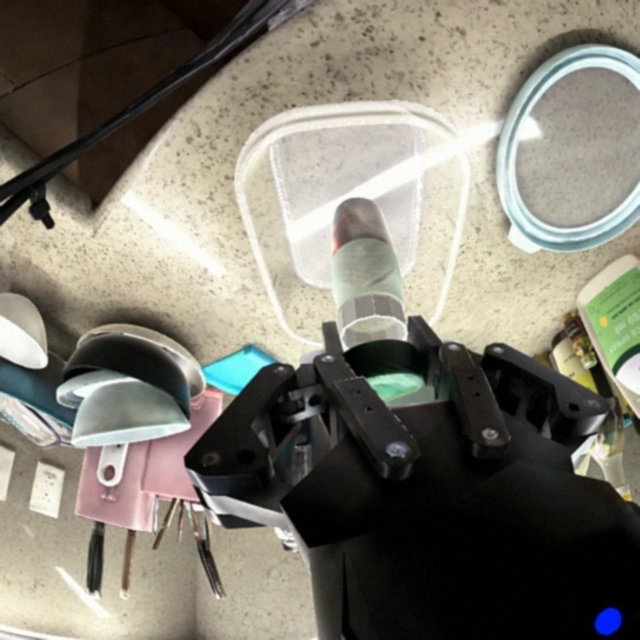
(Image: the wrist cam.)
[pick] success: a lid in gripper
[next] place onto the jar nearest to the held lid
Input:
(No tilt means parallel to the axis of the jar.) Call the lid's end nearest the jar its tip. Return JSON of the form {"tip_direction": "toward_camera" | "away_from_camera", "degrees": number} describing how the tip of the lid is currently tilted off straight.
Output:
{"tip_direction": "toward_camera", "degrees": 5}

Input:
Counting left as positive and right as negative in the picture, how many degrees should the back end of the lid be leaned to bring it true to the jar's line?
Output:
2°

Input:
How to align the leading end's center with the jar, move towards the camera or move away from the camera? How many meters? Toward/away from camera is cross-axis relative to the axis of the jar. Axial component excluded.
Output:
0.0003 m towards

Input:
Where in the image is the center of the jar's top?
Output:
(373, 336)

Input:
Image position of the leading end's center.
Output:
(377, 359)

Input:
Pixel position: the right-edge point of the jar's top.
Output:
(407, 331)

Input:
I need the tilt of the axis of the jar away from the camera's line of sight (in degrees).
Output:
56

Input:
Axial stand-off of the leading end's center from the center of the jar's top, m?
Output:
0.0135 m

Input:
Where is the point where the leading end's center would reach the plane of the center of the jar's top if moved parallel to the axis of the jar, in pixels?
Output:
(374, 336)
